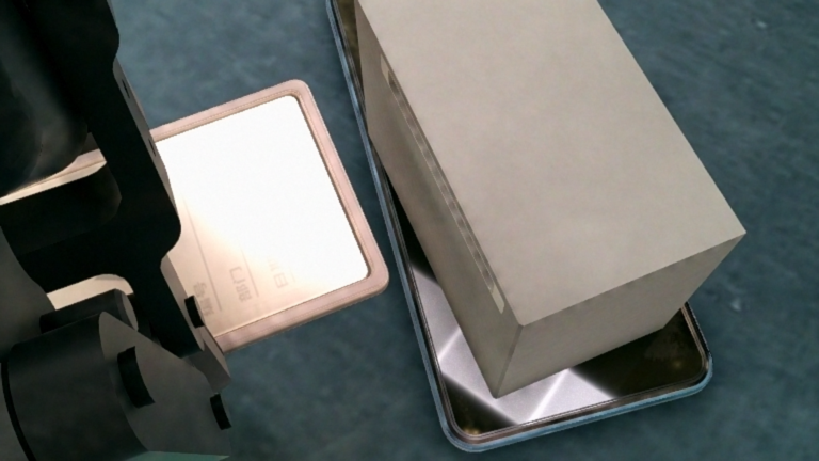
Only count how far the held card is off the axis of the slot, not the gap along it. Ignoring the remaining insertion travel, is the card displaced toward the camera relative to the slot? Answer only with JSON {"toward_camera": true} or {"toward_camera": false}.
{"toward_camera": false}
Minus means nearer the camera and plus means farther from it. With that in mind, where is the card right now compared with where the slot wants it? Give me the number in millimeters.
+3.2 mm
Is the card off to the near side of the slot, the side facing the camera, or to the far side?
far
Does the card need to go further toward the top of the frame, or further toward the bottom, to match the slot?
Further toward the bottom
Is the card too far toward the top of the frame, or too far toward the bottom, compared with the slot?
Too far toward the top
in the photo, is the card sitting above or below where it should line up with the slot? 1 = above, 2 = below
1
